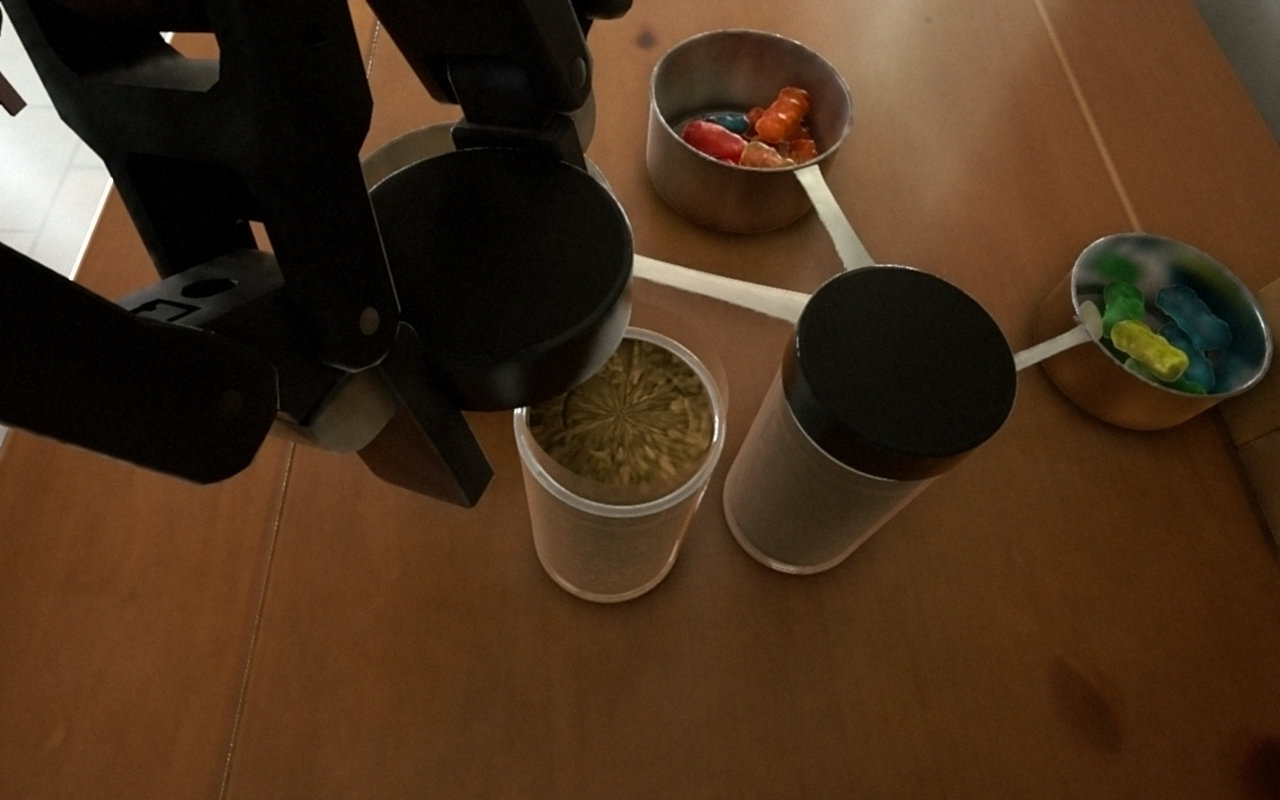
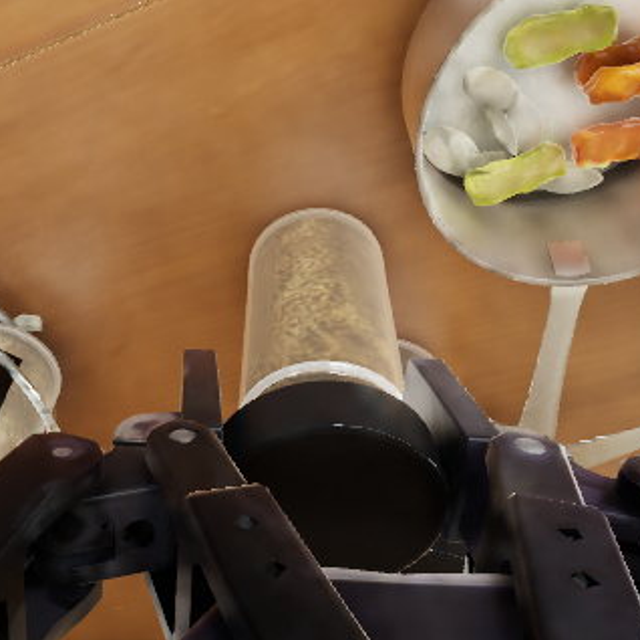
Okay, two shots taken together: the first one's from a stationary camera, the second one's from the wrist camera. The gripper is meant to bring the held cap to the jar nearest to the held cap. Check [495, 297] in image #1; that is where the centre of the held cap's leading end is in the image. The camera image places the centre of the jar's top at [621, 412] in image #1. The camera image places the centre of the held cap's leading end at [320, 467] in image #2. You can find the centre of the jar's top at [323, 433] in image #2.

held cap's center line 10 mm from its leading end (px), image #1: [488, 254]
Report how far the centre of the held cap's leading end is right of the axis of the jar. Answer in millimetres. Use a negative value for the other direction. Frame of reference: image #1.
-22.0
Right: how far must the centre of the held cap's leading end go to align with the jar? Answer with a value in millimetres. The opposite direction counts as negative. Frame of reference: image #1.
+22.0
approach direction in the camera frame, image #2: [0.11, -0.60, 0.79]
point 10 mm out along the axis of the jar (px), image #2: [324, 463]
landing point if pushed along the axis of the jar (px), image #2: [315, 363]
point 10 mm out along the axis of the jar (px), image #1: [624, 388]
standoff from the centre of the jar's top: 31.9 mm
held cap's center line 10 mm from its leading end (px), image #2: [325, 506]
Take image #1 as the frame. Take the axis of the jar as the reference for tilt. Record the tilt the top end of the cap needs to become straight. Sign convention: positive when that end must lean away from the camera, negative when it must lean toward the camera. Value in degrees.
-4.6°
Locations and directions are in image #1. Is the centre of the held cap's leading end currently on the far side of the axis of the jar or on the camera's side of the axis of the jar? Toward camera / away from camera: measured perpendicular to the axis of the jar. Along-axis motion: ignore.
far side
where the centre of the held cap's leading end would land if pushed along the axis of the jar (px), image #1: [511, 389]
